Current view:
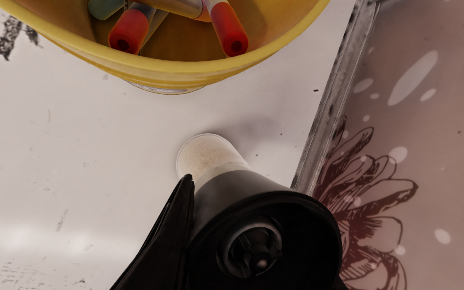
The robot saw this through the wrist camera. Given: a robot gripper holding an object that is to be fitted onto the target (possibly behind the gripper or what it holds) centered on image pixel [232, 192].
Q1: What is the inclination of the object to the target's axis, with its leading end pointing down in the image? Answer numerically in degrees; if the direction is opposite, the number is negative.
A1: -4
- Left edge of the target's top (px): (201, 195)
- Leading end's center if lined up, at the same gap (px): (238, 198)
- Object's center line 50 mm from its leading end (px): (262, 267)
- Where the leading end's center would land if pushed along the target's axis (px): (223, 196)
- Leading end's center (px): (227, 202)
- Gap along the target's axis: 10 mm
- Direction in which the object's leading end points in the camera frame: [-0.28, -0.21, 0.94]
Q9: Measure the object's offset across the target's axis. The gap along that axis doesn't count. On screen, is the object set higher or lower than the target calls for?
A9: lower
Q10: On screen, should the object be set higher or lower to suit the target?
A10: higher
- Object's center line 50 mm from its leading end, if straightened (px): (267, 256)
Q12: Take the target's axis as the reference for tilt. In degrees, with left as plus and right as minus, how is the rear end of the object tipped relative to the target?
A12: +2°
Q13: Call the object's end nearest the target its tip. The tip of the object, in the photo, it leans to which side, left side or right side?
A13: right
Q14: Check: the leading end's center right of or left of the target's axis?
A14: Left
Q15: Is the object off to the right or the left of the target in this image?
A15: The left
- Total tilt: 5°
